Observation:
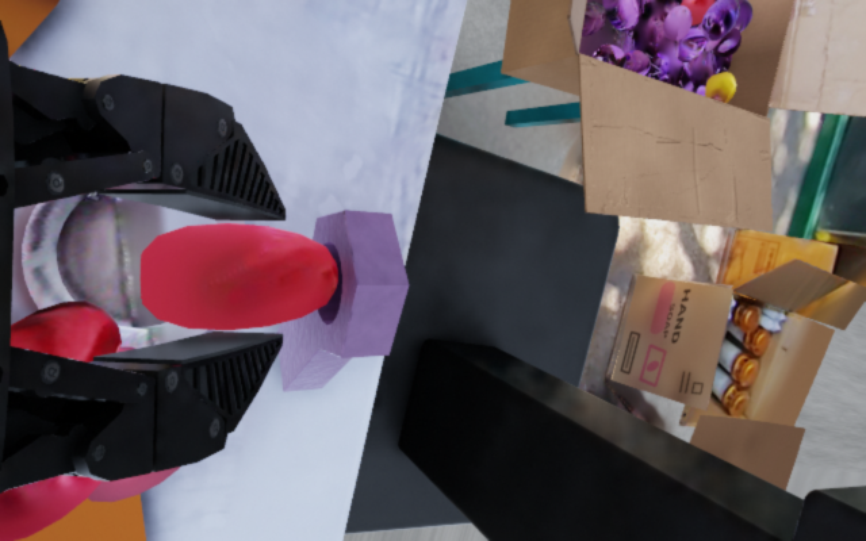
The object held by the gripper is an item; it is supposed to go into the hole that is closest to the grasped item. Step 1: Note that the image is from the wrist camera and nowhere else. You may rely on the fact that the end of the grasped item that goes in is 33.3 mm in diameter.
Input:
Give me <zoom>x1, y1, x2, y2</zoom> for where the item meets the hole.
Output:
<zoom>110, 90, 430, 410</zoom>
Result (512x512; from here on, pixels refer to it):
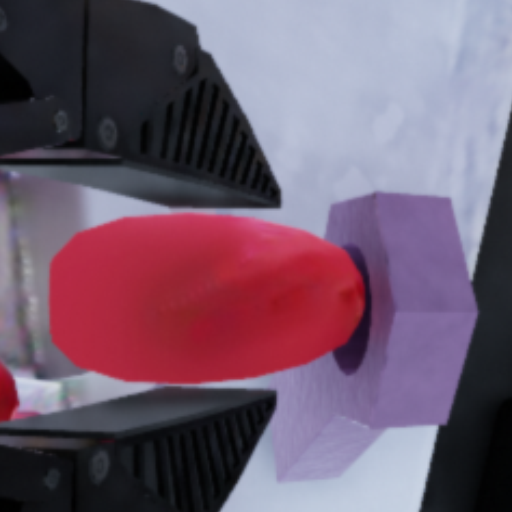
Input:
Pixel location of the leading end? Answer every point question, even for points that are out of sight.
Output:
[361, 296]
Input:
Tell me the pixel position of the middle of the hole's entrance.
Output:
[348, 308]
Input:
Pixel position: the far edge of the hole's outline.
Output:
[327, 308]
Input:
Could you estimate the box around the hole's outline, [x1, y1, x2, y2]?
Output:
[327, 241, 371, 375]
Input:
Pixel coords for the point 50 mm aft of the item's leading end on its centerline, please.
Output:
[140, 298]
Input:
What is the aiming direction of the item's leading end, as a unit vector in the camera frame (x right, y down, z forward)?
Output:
[0.91, 0.00, 0.41]
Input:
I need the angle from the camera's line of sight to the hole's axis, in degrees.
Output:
71°
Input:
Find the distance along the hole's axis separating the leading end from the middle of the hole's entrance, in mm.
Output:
2 mm
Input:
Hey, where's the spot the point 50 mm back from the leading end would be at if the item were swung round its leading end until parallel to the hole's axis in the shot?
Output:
[141, 293]
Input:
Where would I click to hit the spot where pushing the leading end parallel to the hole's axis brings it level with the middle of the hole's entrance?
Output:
[367, 296]
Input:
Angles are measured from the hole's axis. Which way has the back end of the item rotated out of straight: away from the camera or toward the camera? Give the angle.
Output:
Away from the camera, 6°
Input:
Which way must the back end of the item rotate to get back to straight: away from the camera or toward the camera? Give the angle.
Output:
Toward the camera, 6°
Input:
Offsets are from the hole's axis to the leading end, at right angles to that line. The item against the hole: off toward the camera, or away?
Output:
toward the camera
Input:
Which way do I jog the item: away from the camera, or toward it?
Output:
away
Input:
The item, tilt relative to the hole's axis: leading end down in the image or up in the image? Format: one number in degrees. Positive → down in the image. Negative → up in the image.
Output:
-1
